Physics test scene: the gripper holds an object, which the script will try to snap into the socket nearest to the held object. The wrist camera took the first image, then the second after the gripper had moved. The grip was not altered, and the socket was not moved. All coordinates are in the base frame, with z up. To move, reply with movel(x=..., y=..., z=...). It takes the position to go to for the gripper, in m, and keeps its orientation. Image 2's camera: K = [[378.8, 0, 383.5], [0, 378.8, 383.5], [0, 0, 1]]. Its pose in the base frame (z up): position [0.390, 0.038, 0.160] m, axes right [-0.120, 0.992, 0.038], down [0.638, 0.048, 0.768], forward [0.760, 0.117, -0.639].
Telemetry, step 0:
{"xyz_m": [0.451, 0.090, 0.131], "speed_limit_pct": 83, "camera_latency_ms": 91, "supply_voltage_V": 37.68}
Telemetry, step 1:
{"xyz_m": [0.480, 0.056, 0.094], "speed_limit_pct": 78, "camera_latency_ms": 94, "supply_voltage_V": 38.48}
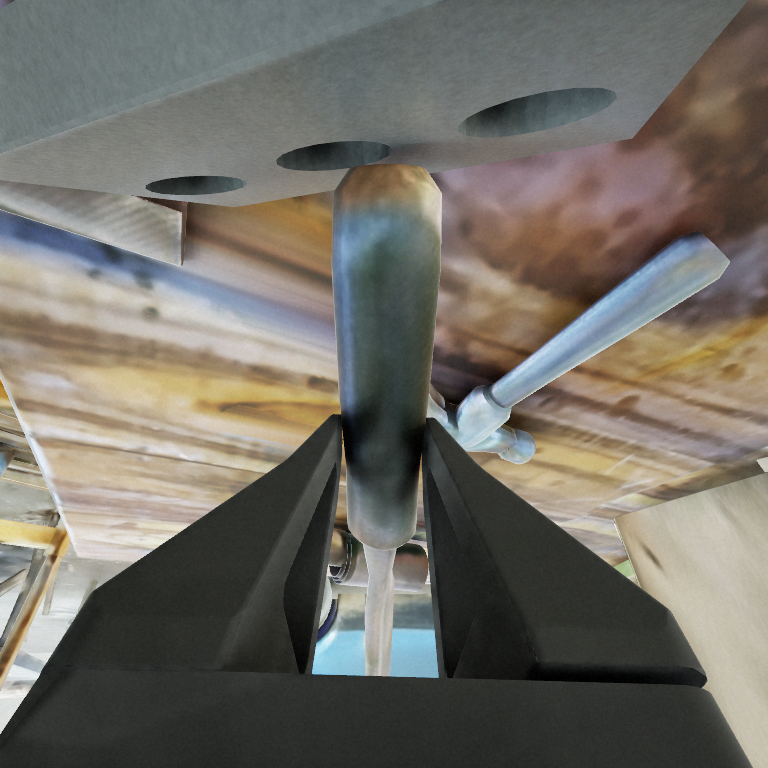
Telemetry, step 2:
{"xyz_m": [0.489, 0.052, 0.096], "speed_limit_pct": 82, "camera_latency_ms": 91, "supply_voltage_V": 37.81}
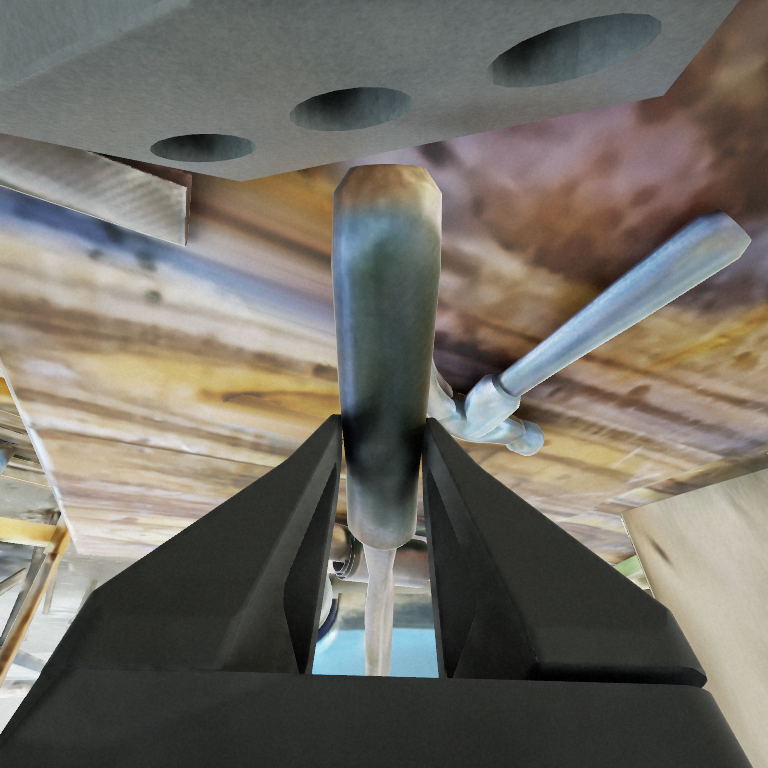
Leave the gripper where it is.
movel(x=0.489, y=0.052, z=0.096)

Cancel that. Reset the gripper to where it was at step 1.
movel(x=0.480, y=0.056, z=0.094)
